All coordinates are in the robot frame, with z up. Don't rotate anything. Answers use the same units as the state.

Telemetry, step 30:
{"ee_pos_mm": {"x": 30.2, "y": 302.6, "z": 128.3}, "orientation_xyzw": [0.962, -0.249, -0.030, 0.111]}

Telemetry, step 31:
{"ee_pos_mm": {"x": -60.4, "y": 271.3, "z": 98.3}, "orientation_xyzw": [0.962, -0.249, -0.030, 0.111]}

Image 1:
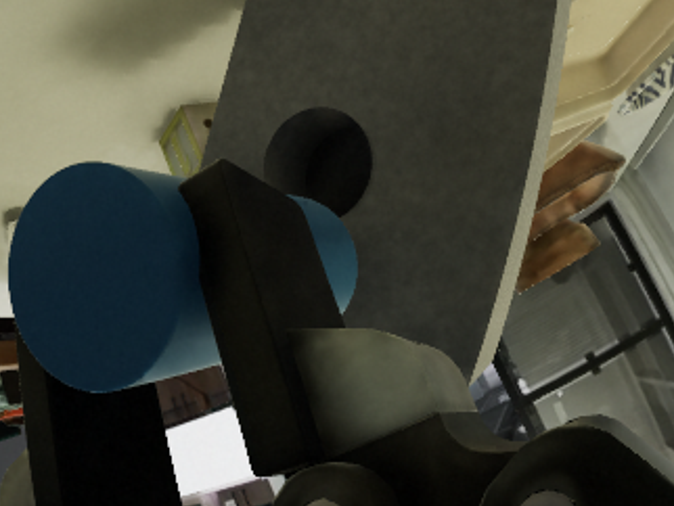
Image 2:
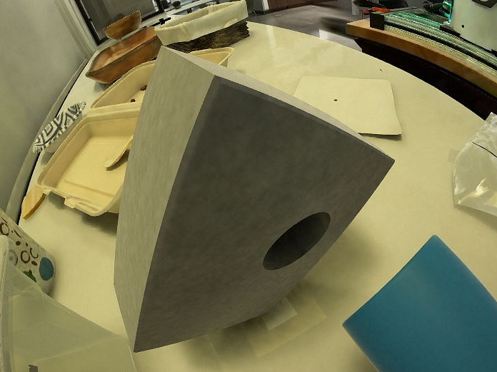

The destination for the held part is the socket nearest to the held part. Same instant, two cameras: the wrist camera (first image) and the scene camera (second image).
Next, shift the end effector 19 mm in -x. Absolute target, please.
{"x": -79.4, "y": 271.3, "z": 98.3}
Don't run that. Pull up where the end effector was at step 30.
{"x": 30.2, "y": 302.6, "z": 128.3}
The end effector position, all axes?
{"x": -60.4, "y": 271.3, "z": 98.3}
